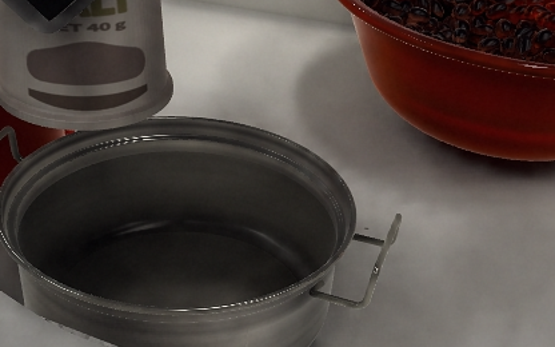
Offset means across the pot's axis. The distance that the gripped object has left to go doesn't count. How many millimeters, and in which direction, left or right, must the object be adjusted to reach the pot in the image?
24.8 mm, right
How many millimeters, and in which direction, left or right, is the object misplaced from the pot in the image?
24.8 mm, left
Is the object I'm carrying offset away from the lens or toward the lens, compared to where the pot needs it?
It's offset away from the lens.
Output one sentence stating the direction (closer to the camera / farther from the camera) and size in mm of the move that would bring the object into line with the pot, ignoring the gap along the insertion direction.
Move it 12.5 mm closer to the camera.
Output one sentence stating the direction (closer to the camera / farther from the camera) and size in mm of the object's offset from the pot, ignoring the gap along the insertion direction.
The object is 12.5 mm farther from the camera.
